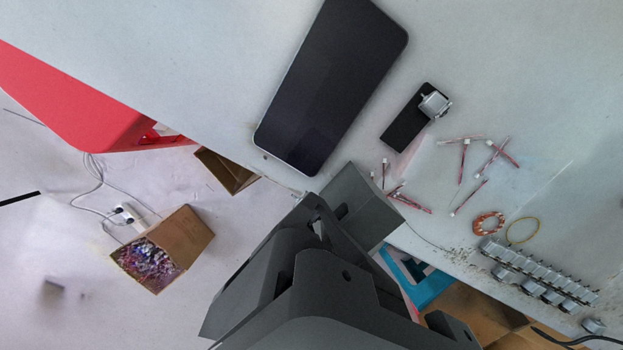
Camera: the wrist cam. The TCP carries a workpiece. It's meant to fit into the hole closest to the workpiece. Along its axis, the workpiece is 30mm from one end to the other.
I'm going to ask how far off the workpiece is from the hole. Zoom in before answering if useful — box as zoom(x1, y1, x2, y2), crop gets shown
zoom(280, 170, 380, 270)
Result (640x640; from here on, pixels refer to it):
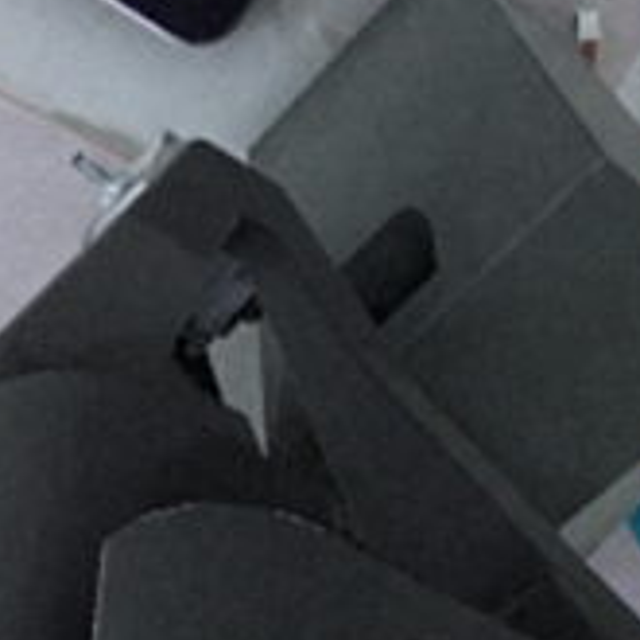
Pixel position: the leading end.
(267, 298)
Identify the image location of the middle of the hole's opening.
(370, 283)
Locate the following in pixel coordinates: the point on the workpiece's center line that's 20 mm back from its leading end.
(141, 206)
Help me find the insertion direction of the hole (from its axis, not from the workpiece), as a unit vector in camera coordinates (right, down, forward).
[0.77, 0.60, 0.21]
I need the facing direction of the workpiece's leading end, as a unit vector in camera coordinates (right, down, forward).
[0.79, 0.60, 0.12]
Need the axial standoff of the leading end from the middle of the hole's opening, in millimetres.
10.2
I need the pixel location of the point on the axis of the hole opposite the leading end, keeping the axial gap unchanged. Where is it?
(311, 238)
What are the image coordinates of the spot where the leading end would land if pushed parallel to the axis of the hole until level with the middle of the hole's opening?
(327, 343)
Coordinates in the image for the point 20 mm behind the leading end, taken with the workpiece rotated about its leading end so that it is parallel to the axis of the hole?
(144, 207)
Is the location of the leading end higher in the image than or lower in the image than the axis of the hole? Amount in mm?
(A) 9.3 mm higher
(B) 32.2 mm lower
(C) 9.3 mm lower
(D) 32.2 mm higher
C
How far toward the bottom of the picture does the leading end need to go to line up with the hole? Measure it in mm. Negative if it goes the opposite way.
-9.3
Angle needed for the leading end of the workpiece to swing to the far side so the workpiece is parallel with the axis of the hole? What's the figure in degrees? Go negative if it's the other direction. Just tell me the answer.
5
